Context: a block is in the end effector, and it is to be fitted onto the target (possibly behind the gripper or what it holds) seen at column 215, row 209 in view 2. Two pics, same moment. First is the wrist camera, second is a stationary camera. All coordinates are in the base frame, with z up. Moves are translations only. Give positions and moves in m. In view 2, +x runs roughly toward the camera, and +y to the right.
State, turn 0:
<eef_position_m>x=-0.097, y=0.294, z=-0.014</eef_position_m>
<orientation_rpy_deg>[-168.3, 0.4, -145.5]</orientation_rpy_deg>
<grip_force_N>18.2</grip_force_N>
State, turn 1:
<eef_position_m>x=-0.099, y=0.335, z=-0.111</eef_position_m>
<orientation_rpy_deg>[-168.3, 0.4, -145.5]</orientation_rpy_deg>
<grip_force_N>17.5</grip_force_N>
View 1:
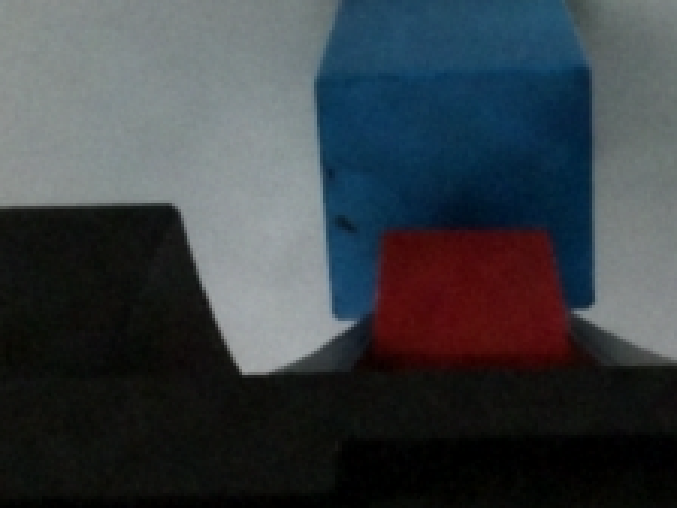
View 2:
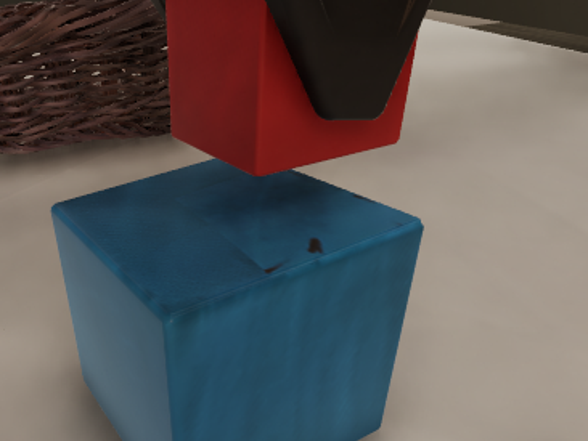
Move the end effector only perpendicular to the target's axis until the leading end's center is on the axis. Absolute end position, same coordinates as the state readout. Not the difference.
x=-0.090, y=0.324, z=-0.111
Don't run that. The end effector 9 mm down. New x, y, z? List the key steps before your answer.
Now at x=-0.099, y=0.335, z=-0.111
Move by x=0.000, y=0.000, z=-0.009
x: -0.099 + 0.000 = -0.099
y: 0.335 + 0.000 = 0.335
z: -0.111 - 0.009 = -0.120
Answer: x=-0.099, y=0.335, z=-0.120
